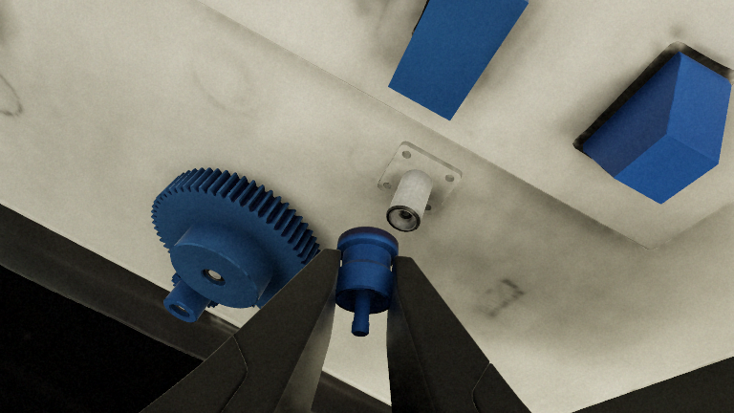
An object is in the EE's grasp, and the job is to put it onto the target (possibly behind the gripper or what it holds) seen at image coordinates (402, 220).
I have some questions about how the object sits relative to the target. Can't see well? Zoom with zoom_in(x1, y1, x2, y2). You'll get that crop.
zoom_in(280, 160, 510, 390)
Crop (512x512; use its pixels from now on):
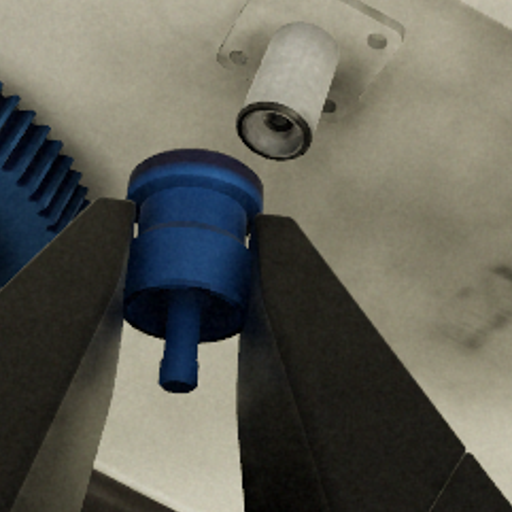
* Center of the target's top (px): (272, 134)
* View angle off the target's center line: 46°
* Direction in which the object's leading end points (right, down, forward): [0.08, -0.78, 0.62]
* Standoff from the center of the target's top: 7.0 mm
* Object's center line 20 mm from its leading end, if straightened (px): (127, 341)
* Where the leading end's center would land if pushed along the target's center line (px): (216, 141)
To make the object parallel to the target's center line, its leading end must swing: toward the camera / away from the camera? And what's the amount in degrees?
Away, 5°
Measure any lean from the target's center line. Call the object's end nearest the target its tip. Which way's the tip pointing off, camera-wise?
Toward the camera.
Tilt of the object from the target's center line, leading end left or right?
Left
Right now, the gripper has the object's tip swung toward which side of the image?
Left
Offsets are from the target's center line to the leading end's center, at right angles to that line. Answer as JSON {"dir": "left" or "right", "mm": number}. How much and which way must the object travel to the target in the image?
{"dir": "right", "mm": 5.4}
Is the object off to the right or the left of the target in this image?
The left
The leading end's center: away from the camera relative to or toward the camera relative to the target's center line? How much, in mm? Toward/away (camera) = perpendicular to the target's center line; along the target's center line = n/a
Away, 4.4 mm
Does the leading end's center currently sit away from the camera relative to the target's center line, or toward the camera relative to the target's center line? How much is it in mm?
Away, 4.4 mm
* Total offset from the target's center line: 6.9 mm
